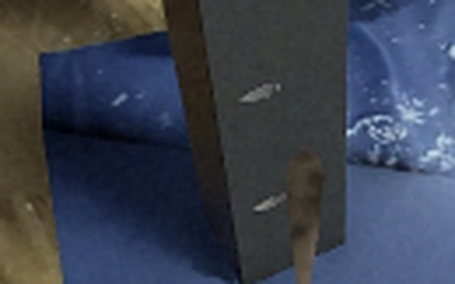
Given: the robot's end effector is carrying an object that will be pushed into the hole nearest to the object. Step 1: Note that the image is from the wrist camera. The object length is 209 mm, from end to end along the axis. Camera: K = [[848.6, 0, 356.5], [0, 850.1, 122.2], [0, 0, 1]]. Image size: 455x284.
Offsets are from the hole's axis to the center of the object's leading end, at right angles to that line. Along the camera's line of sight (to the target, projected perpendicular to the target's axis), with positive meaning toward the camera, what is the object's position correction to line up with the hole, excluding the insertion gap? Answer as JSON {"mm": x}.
{"mm": -7}
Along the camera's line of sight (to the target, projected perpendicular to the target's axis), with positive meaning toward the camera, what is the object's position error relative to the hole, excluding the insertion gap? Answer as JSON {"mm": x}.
{"mm": 7}
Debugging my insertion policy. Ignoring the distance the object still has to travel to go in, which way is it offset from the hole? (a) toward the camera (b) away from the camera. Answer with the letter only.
a
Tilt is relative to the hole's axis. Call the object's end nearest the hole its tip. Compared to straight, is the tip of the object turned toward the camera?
No
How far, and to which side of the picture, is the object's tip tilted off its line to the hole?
25° to the right
